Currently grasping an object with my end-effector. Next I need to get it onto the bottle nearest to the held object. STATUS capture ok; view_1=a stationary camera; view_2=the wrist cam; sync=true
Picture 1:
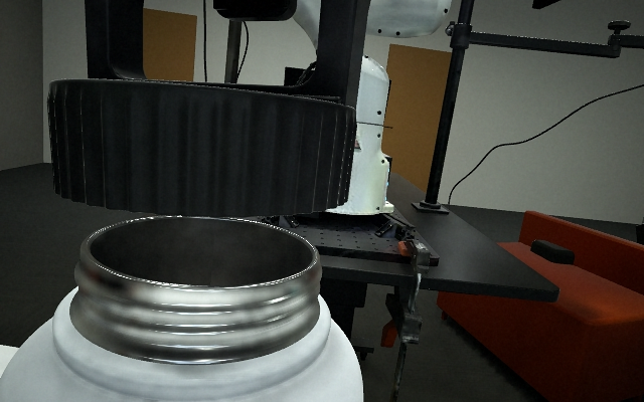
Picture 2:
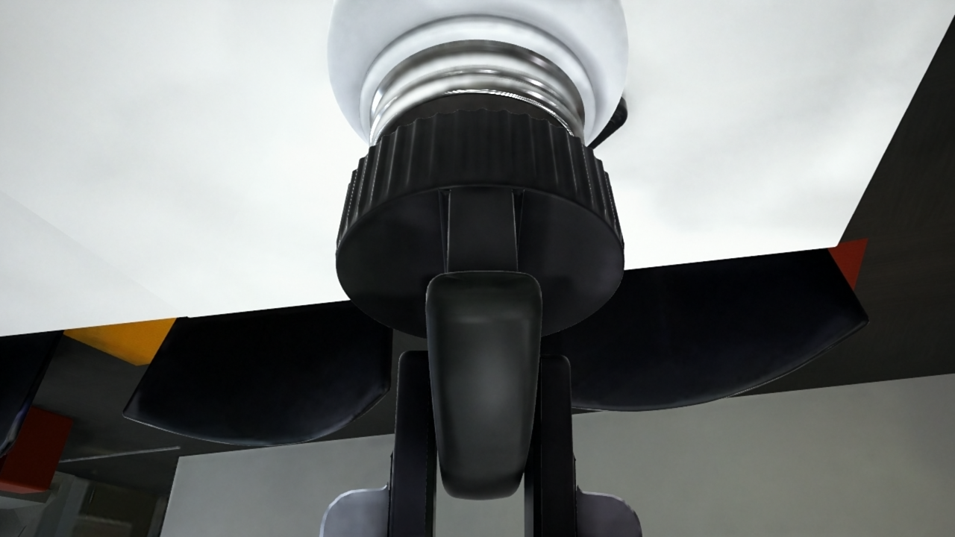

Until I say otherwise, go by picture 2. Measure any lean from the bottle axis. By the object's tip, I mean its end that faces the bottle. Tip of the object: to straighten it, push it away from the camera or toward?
Toward

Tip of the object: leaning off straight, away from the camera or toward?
Away
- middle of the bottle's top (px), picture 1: (209,242)
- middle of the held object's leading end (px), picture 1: (213,189)
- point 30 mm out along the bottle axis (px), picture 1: (218,124)
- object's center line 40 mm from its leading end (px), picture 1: (219,23)
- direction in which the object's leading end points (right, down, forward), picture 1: [-0.07, 0.98, 0.16]
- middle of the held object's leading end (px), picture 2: (479,209)
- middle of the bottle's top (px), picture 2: (476,169)
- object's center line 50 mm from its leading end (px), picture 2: (481,389)
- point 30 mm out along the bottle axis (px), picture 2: (475,263)
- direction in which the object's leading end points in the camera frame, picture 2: [0.00, -0.83, 0.56]
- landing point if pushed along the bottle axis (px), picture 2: (479,168)
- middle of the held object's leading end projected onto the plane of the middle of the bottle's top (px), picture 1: (209,240)

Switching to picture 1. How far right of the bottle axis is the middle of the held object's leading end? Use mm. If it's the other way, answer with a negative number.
0.1

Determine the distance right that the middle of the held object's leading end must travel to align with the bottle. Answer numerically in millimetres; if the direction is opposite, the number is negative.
-0.1

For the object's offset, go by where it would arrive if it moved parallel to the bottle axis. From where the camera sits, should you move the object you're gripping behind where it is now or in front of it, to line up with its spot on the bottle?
In front
